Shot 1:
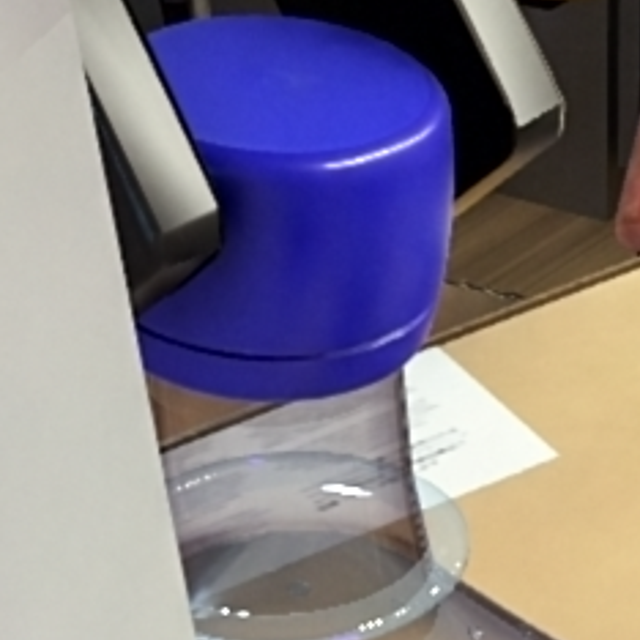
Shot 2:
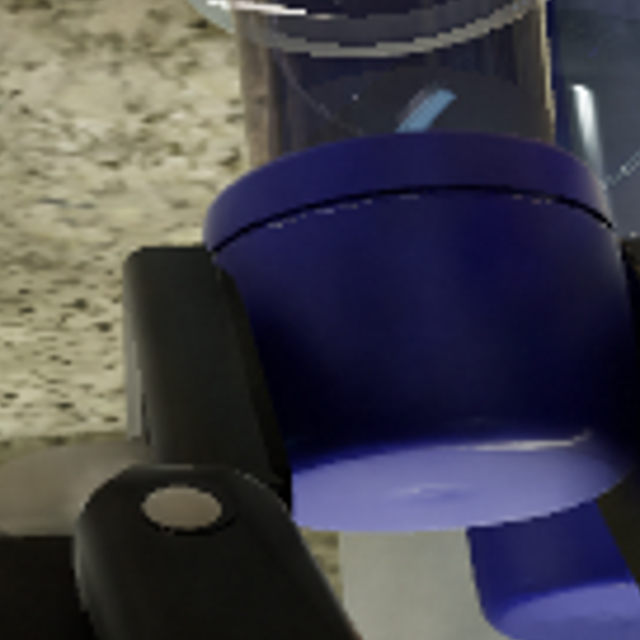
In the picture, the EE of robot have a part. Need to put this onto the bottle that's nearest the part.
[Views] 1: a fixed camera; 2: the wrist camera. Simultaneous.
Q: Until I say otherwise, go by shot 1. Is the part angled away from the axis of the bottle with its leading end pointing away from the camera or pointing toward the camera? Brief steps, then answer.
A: If it were straight, the part would be seen about 64° from end-on
It's seen about 60° from end-on
Its back end leans 64 - 60 = 4° toward the camera, so its leading end points away from the camera
Answer: away
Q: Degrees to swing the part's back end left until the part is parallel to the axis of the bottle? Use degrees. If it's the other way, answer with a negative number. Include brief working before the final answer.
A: Leading end at [261, 314]
20 mm back along its center line: [273, 101]
If it were straight, that would be at [245, 93]
The difference has a component of 27.0 px right
At about 12.35 px/mm, that's 27.0 / 12.35 = 2.2 mm
Its back end leans asin(2.2 / 20) = 6° that way, so its leading end points left
Answer: 6
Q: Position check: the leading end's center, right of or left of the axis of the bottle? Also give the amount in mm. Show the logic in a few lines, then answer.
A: Leading end at [261, 314], bottle at [271, 362]
Gap along the axis ≈ 4.7 mm
Pushed straight on, it lands at [265, 363]
Its miss has a component of 7.0 px left
Scale that way ≈ 11.61 px/mm
Offset = 7.0 / 11.61 = 0.6 mm
Answer: 0.6 mm left
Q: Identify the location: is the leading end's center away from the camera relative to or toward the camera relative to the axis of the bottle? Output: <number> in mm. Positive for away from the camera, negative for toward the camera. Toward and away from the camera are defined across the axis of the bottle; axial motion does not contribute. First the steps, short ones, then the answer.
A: Shot 1: leading end at [261, 314], bottle at [271, 362]
Shot 2: leading end at [397, 201], bottle at [399, 147]
Let g be the gap along the axis, d the offset away from shot 1's camera, and s the offset to the right in shot 1
s ≈ -0.6 mm
In shot 1 it looks 4.1 mm out along the axis: 0.89 g + 0.46 d = 4.1
In shot 2 it looks 4.0 mm out along the axis: 0.88 g - 0.33 d + 0.35 s = 4.0
Solving: g = 4.7 mm, d = -0.2 mm
Answer: -0.2
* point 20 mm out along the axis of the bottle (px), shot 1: [256, 146]
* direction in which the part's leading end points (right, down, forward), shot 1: [-0.08, 0.82, 0.57]
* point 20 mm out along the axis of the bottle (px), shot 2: [424, 394]
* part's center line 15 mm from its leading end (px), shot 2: [420, 398]
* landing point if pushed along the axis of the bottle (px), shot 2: [391, 146]
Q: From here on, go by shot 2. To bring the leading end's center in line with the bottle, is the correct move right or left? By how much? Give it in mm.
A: 0.6 mm right
